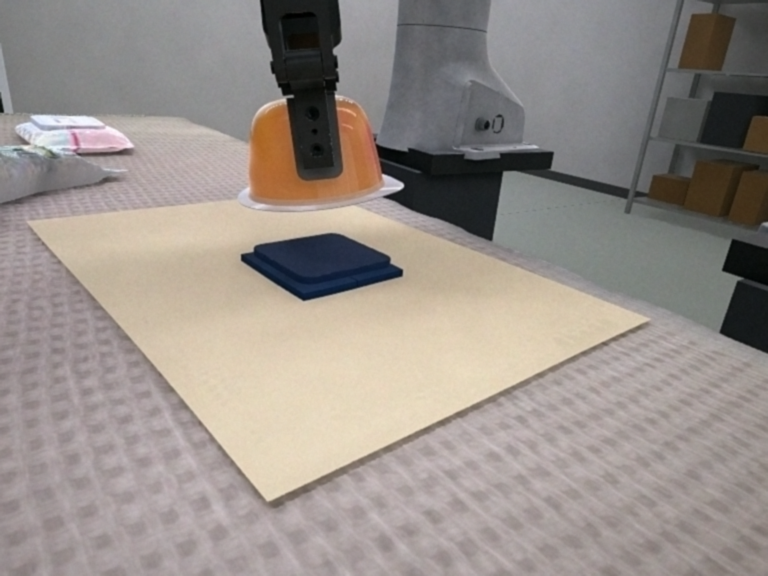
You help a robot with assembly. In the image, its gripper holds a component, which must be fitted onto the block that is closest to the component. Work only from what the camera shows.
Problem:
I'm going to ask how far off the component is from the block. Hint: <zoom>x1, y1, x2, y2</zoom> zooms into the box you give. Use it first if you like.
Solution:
<zoom>180, 90, 430, 340</zoom>
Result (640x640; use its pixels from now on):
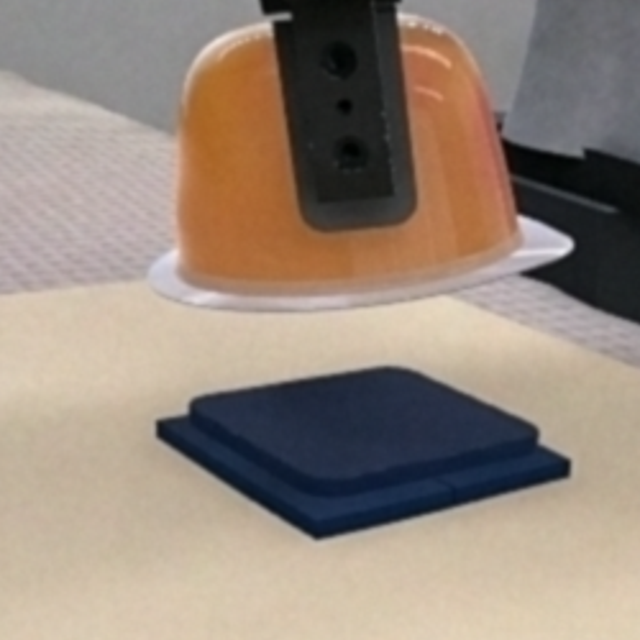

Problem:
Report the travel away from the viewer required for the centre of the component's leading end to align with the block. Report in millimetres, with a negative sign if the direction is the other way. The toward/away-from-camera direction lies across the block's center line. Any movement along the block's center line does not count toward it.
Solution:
-10.6

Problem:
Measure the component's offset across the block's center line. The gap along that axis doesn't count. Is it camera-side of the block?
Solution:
No.

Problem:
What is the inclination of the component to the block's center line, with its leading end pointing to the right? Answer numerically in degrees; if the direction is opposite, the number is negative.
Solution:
8

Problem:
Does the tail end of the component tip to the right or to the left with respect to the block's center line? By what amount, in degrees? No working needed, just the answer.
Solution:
8° left

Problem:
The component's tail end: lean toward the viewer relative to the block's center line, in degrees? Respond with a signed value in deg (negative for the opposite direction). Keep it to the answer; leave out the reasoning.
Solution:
1
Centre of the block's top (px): (364, 414)
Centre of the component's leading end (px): (363, 255)
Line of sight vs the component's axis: 77°
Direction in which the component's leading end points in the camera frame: [0.07, 0.91, 0.41]
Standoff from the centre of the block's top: 32.9 mm
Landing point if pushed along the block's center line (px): (358, 399)
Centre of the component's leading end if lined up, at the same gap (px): (369, 266)
